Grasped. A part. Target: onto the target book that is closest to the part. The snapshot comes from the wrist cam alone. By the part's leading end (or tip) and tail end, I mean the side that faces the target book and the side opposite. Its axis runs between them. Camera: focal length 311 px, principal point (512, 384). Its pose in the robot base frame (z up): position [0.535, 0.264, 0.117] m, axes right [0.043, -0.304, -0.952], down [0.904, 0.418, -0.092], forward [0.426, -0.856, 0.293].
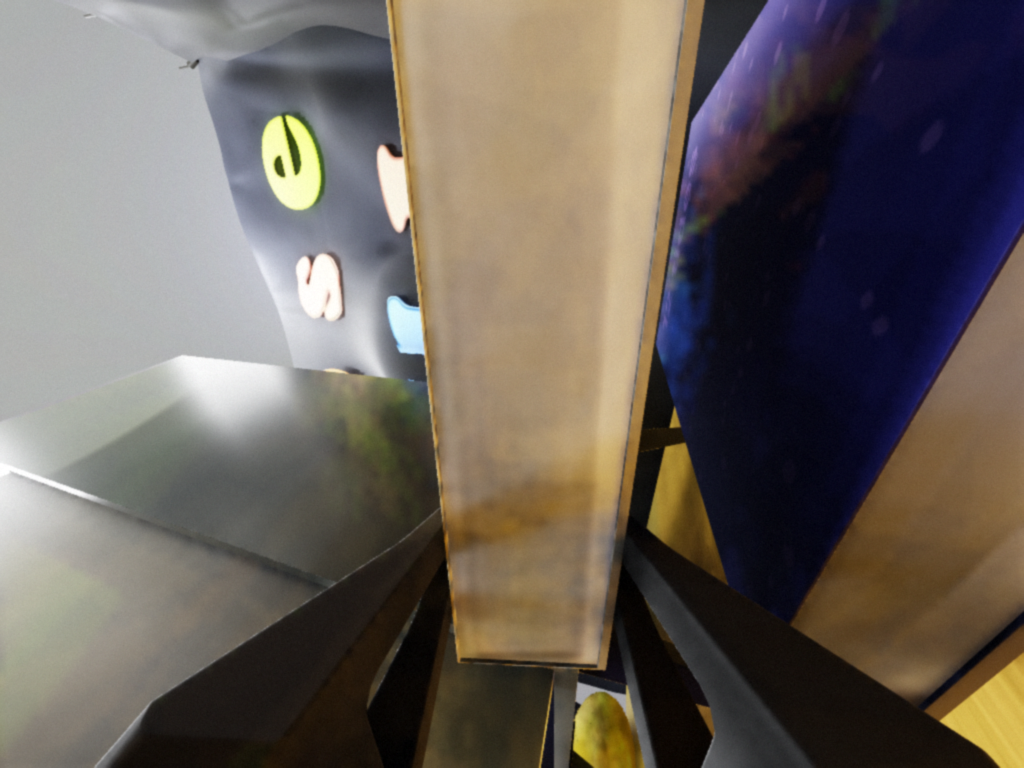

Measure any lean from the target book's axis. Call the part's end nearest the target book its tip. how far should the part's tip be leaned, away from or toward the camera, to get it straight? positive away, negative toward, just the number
-15°

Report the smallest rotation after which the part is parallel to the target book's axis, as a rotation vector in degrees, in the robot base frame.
[15, 2, 0]

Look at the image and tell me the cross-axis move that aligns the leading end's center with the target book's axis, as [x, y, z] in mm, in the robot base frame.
[-32.3, -4.8, 0.0]

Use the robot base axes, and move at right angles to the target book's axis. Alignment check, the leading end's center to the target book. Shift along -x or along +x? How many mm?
-x, 32.3 mm

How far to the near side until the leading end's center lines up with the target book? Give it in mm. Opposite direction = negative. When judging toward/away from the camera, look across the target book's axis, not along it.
0.5

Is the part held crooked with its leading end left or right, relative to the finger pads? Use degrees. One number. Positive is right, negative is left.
90

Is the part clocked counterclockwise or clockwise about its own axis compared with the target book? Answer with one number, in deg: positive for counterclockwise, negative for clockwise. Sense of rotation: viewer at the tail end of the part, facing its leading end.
6
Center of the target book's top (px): (707, 260)
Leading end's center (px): (567, 320)
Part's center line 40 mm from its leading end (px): (502, 320)
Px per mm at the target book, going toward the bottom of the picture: 2.1
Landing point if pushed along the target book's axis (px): (696, 324)
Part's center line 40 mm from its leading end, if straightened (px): (505, 318)
